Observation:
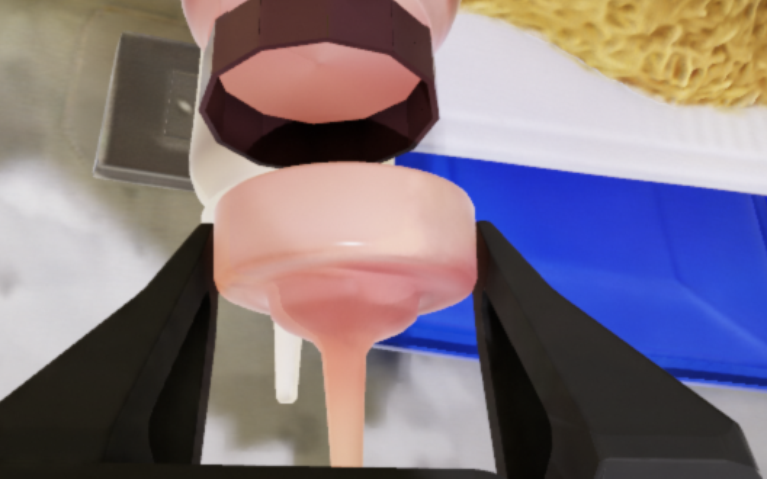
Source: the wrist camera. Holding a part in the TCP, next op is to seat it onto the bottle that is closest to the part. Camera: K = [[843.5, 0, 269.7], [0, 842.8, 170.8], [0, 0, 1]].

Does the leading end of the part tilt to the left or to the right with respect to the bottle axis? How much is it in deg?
0°

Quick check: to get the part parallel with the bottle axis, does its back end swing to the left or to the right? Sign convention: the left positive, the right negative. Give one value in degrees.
0

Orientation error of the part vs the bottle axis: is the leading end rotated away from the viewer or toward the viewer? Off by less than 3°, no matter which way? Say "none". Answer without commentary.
toward

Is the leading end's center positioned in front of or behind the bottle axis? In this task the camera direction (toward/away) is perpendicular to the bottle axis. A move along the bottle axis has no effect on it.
behind

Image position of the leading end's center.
(342,213)

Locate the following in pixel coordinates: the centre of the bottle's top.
(318,115)

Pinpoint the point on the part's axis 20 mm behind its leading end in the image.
(344,307)

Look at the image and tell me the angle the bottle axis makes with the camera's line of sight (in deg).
56

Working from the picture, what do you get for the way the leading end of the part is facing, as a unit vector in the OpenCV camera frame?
[0.02, -0.92, 0.38]

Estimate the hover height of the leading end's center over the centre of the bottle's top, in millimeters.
17

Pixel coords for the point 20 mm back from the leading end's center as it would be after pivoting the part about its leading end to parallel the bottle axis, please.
(343,302)

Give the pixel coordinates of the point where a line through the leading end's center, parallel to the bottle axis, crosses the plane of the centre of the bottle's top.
(341,142)
